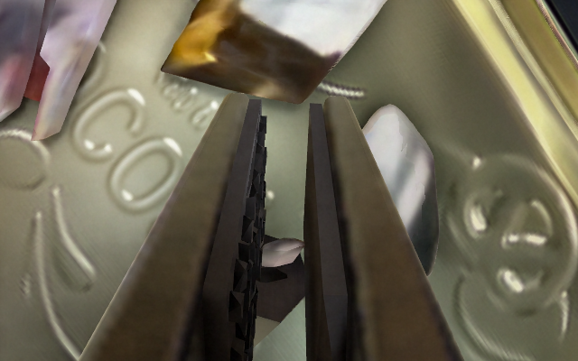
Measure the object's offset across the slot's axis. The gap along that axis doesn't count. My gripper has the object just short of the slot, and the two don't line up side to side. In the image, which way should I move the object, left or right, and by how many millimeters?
Left, 1.1 mm

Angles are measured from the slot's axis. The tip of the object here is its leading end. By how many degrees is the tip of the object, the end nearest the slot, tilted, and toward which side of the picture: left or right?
6° to the right

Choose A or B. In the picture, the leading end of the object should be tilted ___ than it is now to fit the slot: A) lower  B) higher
A

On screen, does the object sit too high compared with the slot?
Yes

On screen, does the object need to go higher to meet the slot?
No
